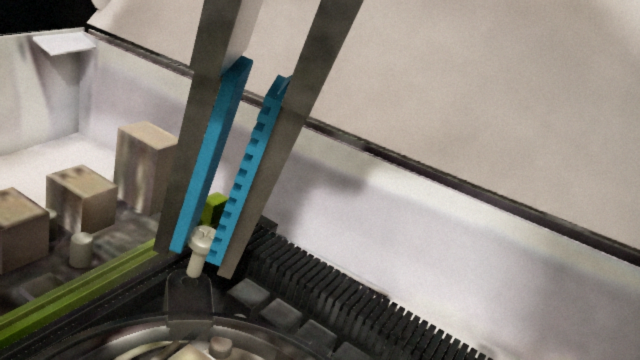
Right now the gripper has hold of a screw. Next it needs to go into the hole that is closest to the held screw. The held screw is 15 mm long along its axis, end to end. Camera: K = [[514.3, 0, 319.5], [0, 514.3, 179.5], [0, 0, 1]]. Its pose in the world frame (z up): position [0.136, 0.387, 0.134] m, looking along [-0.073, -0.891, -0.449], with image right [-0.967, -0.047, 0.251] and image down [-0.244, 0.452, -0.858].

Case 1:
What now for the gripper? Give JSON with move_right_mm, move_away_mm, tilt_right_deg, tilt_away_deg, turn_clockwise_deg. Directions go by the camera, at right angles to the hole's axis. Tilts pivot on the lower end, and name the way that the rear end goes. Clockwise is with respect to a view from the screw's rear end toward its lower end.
{"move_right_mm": -0.7, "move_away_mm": -1.8, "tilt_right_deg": -5, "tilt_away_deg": 8, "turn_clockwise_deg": 0}

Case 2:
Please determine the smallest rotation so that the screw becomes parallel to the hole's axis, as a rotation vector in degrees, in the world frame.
[7, 7, 0]

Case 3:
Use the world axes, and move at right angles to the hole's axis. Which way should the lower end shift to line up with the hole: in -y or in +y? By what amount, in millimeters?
+y, 1.9 mm

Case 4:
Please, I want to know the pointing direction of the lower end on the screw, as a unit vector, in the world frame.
[0.12, -0.13, -0.98]

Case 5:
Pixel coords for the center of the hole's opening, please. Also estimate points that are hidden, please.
(189, 281)

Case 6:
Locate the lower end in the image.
(193, 273)

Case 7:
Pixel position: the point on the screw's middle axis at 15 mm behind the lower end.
(205, 235)

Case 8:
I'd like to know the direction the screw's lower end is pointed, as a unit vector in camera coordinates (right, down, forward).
[-0.35, 0.76, 0.55]

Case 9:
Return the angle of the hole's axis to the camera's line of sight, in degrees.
50 degrees

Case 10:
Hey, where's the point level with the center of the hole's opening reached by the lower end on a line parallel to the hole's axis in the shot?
(192, 277)

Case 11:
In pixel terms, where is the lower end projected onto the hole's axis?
(190, 277)
